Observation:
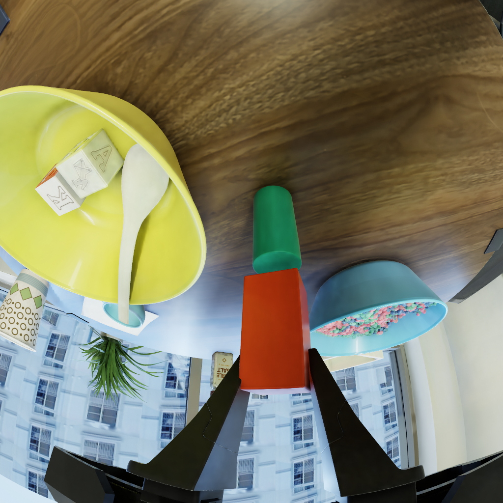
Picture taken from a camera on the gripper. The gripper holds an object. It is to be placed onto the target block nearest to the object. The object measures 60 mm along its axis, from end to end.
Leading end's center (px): (277, 284)
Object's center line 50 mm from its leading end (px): (278, 373)
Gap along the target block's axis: 10.4 mm
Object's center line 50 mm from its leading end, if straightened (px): (279, 373)
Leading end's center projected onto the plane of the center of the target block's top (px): (276, 269)
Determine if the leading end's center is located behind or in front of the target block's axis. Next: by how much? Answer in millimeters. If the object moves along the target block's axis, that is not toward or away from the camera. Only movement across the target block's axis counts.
Behind, 3.2 mm
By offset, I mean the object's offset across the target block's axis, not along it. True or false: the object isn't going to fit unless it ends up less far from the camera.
True
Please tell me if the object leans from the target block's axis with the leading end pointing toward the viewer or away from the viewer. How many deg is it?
0 degrees
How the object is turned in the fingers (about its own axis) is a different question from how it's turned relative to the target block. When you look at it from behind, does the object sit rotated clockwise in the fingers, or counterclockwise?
counterclockwise
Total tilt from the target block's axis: 0 degrees
